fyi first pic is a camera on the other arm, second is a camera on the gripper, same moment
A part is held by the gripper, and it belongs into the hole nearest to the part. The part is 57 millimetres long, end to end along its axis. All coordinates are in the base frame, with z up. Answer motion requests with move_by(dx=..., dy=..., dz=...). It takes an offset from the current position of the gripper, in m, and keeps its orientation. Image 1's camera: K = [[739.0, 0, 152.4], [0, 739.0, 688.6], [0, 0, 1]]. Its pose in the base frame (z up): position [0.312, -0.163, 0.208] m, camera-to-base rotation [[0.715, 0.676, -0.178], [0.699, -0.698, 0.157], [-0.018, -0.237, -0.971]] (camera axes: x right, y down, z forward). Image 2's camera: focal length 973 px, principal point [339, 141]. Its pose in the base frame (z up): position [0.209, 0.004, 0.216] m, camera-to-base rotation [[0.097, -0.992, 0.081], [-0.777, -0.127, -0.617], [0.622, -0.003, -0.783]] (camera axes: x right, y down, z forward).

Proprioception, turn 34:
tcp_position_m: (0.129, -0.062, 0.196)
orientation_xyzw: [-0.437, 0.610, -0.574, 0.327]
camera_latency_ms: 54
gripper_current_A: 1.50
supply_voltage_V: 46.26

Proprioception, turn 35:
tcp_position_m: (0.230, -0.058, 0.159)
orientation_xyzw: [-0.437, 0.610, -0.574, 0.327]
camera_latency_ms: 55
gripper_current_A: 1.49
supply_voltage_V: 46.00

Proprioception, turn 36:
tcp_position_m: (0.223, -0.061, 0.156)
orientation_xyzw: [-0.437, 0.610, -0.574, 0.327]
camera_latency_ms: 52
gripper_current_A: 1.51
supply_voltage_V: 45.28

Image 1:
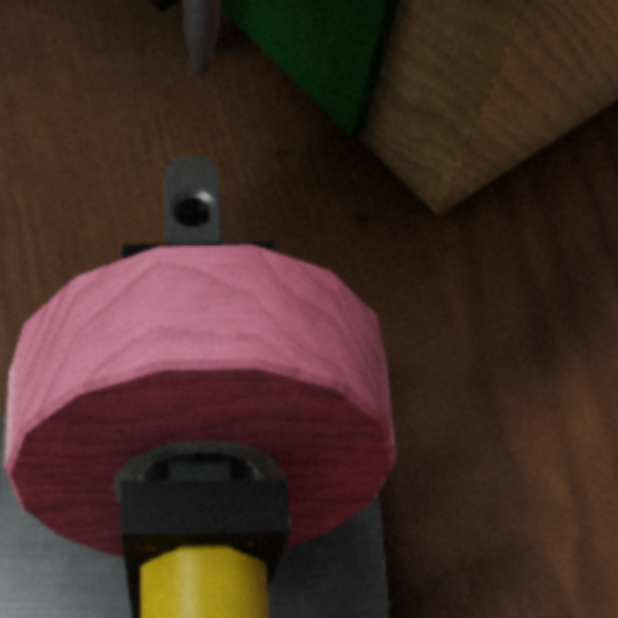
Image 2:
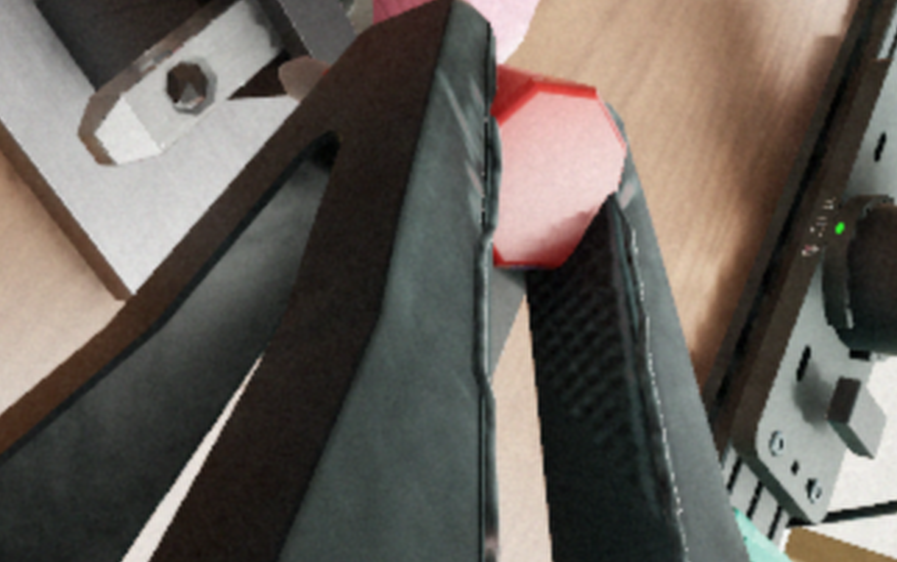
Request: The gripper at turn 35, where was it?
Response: (0.230, -0.058, 0.159)
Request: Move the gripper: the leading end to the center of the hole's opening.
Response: move_by(dx=0.000, dy=0.000, dz=-0.025)
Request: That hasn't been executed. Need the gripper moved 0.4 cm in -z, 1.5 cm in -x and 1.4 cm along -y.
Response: move_by(dx=-0.015, dy=-0.014, dz=-0.004)
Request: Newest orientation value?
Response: [-0.437, 0.610, -0.574, 0.327]
